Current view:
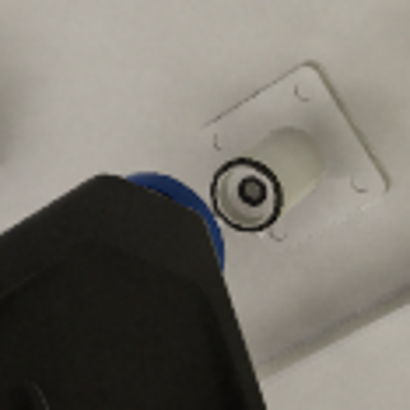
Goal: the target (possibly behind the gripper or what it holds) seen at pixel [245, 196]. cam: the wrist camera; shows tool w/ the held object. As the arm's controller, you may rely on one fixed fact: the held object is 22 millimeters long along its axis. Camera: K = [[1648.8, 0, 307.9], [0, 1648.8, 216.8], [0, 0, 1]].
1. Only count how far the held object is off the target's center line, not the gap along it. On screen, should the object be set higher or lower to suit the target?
lower
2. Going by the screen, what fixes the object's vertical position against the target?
Bring it lower
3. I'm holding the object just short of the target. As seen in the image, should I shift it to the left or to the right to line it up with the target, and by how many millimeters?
To the right, 0.9 mm
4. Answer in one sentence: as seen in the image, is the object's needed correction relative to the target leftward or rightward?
Its needed correction is rightward.
